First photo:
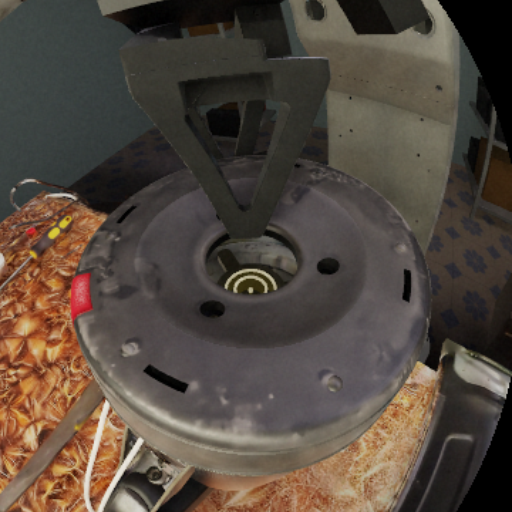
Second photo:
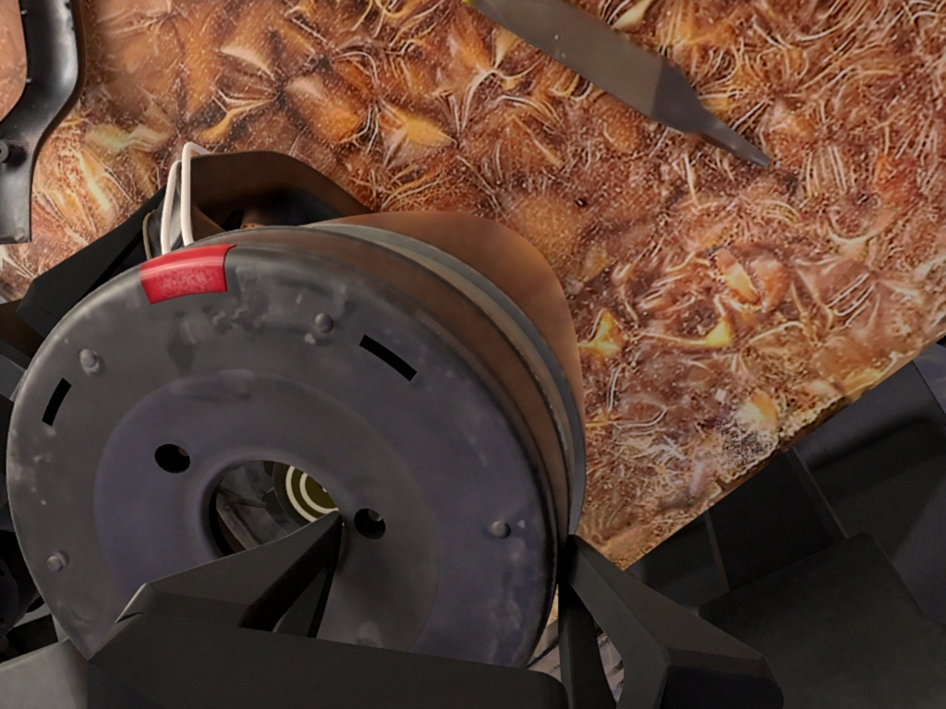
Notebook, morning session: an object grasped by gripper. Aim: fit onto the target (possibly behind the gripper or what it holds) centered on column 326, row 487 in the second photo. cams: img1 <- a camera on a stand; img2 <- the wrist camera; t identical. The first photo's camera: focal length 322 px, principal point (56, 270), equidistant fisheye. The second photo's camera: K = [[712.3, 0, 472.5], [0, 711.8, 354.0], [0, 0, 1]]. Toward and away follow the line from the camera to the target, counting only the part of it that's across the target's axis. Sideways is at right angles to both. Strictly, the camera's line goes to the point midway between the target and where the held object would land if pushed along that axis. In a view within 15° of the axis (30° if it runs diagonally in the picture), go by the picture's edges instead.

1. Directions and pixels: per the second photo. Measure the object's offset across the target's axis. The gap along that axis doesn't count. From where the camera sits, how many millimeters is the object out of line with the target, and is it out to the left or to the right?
4 mm, to the left

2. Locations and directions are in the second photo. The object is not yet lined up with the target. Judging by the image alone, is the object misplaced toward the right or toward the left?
Toward the left
